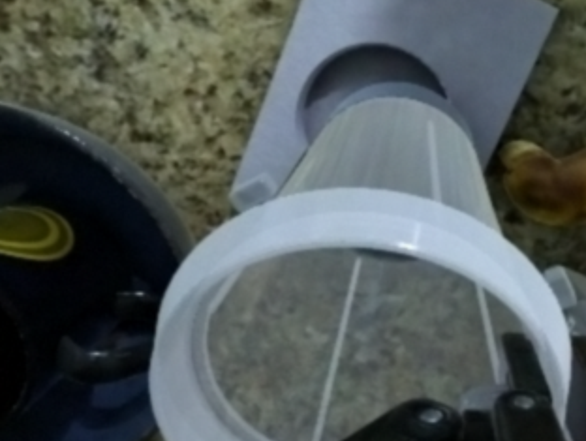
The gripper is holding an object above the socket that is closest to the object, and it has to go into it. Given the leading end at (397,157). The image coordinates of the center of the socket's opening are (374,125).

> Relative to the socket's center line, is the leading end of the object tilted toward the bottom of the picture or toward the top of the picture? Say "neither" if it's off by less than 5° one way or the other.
up
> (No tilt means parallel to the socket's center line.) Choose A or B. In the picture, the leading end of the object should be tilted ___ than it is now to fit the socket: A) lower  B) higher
A
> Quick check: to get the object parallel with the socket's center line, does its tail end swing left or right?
right
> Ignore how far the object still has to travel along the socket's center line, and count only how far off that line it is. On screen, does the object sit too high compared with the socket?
No
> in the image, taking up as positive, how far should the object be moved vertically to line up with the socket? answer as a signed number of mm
+13.2 mm
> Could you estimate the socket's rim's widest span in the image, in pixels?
162
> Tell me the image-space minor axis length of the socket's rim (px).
157
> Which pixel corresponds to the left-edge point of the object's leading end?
(320,156)
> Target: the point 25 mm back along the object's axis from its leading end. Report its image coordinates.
(394,180)
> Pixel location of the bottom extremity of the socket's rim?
(376,203)
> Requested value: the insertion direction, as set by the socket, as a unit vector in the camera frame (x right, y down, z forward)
[-0.04, -0.25, 0.97]
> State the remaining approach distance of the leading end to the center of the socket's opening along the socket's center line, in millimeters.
Hard to tell when looking along the axis: probably 2 to 34 mm. A side view would settle it.
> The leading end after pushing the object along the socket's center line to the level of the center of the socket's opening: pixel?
(398,152)
